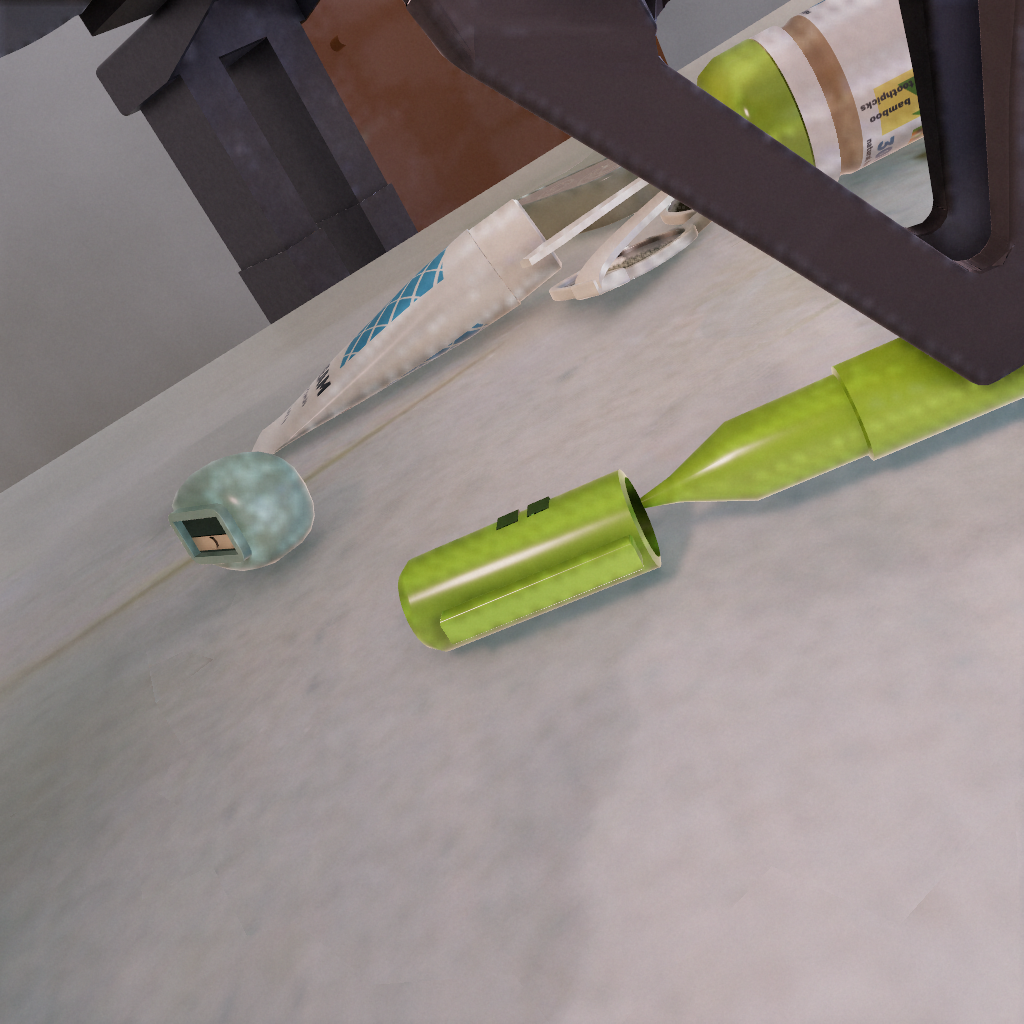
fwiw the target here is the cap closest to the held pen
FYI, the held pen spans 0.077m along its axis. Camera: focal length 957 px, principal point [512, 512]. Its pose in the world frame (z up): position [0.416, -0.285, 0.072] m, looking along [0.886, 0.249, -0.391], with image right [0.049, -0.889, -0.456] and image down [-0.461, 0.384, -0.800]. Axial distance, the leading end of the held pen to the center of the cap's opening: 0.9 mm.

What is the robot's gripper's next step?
It's lined up and straight, so guide it straight in.
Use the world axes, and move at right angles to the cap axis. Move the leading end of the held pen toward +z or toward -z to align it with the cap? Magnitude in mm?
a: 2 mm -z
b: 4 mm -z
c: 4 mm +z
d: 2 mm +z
a
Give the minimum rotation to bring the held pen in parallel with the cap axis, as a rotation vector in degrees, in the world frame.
[0, 0, 0]
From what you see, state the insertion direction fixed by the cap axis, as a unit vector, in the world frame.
[0.00, 1.00, 0.00]
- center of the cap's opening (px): [642, 516]
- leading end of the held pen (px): [642, 503]
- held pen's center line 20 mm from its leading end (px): [775, 446]
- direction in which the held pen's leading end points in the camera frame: [-0.89, 0.39, 0.25]
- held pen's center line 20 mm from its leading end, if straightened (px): [775, 447]
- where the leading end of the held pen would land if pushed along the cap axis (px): [636, 505]
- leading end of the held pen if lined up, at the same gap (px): [648, 514]
